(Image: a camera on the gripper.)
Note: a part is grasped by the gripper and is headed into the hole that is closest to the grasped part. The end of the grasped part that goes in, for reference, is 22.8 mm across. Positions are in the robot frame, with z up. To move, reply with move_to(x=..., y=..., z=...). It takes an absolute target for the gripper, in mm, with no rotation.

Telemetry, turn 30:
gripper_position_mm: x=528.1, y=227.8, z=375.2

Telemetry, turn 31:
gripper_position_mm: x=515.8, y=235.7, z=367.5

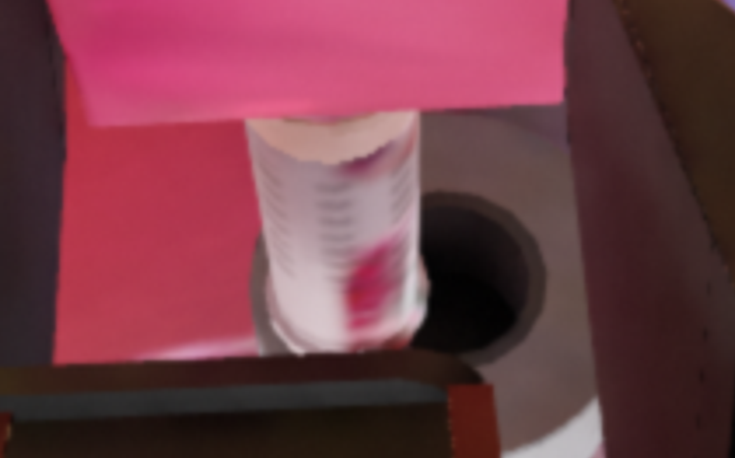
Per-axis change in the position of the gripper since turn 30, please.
x=-12.3, y=7.9, z=-7.7
